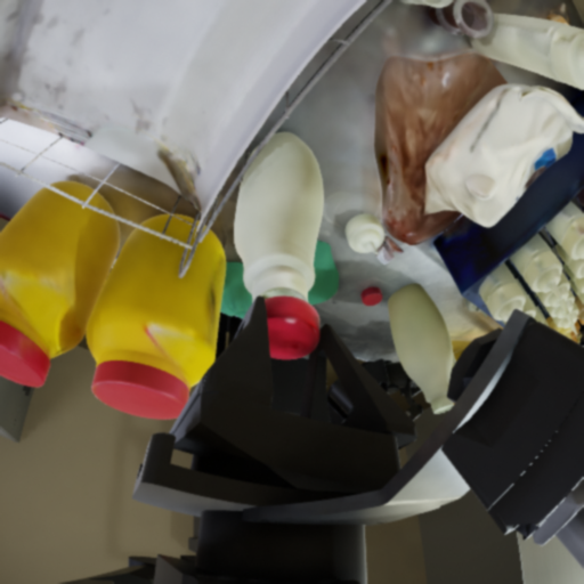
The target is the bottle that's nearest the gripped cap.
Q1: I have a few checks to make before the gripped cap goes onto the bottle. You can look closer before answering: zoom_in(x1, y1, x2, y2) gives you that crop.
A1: zoom_in(220, 240, 340, 360)
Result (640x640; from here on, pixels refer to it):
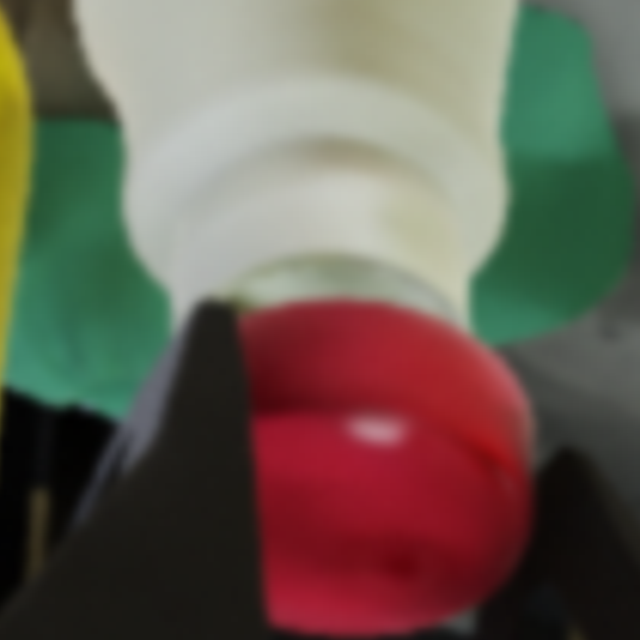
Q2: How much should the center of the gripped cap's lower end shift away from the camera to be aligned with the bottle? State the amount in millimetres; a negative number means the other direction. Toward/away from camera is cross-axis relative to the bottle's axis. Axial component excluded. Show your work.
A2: Leading end at (346, 430), bottle at (322, 356)
Gap along the axis ≈ 13.7 mm
Pushed straight on, it lands at (341, 330)
Its miss has a component of 24.3 px toward the camera
Scale that way ≈ 5.76 px/mm
Offset = 24.3 / 5.76 = 4.2 mm
=> 4.2
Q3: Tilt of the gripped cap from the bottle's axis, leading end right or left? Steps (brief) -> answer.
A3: Leading end at (346, 430)
10 mm back along its center line: (341, 504)
If it were straight, that would be at (351, 510)
The difference has a component of 9.7 px left
At about 10.04 px/mm, that's 9.7 / 10.04 = 1.0 mm
Its back end leans asin(1.0 / 10) = 6° that way, so its leading end points right
=> Right
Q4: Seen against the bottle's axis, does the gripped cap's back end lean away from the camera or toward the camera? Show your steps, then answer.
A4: If it were straight, the gripped cap would be seen about 53° from end-on
It's seen about 48° from end-on
Its back end leans 53 - 48 = 5° toward the camera, so its leading end points away from the camera
=> Toward
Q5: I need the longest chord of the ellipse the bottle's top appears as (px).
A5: 297 px
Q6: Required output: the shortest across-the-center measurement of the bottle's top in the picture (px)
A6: 186 px
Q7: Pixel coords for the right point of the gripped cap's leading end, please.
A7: (532, 433)
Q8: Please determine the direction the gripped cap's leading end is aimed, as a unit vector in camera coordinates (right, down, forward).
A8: [0.04, -0.67, 0.74]
